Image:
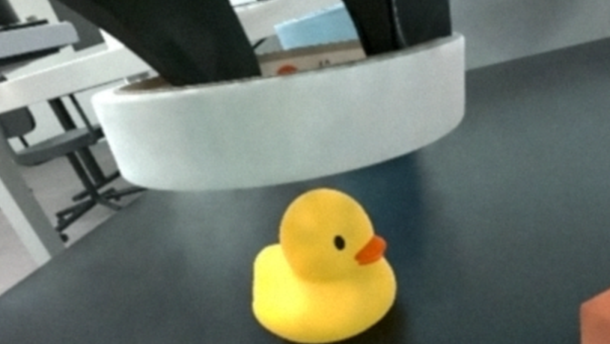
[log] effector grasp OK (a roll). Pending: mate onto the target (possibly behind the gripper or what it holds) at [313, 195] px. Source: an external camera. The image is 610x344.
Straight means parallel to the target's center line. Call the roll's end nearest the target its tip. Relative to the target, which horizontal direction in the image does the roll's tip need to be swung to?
Right
